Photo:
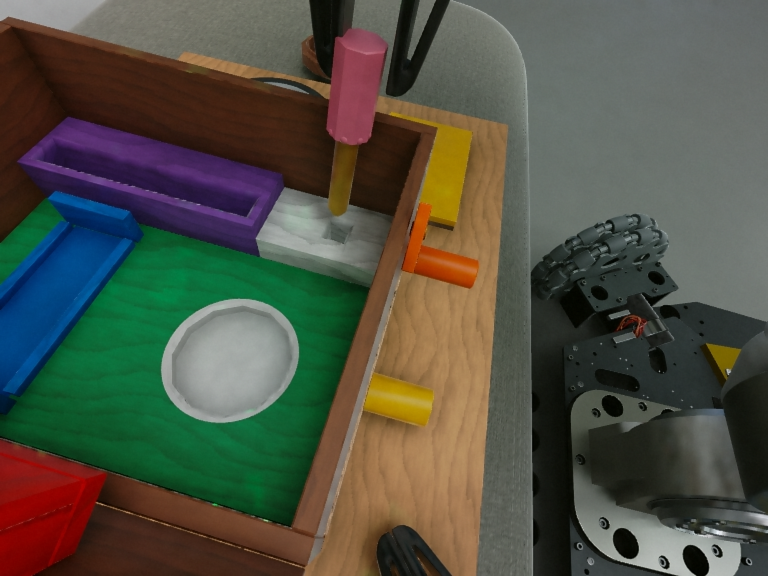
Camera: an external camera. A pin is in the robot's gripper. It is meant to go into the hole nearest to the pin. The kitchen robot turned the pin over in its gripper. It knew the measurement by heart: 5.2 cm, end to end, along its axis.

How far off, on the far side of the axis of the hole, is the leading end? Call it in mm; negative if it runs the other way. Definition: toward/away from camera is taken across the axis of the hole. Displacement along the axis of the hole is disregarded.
-0.3

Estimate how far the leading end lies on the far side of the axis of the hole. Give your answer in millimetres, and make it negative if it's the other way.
-0.3

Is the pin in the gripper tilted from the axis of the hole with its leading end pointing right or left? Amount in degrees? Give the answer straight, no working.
6° left

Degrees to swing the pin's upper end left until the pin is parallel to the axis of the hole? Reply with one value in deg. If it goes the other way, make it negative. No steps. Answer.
6

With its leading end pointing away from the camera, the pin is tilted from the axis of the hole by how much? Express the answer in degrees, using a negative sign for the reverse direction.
-5

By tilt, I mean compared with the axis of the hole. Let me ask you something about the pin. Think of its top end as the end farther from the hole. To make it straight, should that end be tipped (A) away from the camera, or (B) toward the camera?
B
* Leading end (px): (336, 213)
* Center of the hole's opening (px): (337, 230)
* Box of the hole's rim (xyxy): [321, 218, 352, 243]
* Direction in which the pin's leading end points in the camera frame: [-0.20, 0.58, 0.79]
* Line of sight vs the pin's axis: 47°
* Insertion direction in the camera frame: [-0.11, 0.52, 0.85]
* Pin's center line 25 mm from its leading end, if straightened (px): (337, 149)
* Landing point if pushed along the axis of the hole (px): (336, 231)
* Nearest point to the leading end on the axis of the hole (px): (337, 212)
